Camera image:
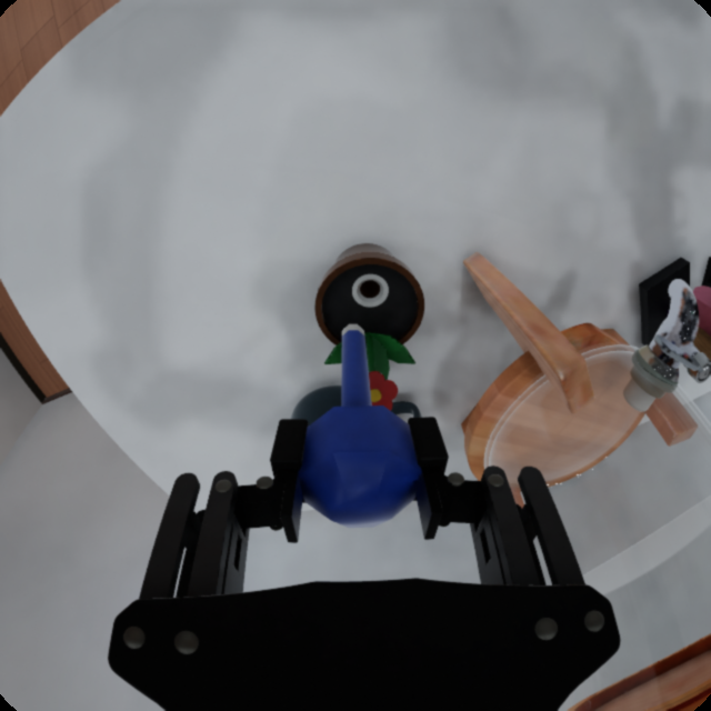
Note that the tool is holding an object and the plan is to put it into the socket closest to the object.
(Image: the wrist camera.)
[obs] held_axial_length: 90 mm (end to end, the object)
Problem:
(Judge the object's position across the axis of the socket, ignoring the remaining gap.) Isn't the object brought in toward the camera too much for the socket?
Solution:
Yes
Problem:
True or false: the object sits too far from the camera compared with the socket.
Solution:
False
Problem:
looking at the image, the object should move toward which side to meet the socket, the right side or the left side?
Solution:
the right side
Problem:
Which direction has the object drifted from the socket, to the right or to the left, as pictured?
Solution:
It has drifted to the left.
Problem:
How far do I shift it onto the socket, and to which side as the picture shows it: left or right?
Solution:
11 mm to the right
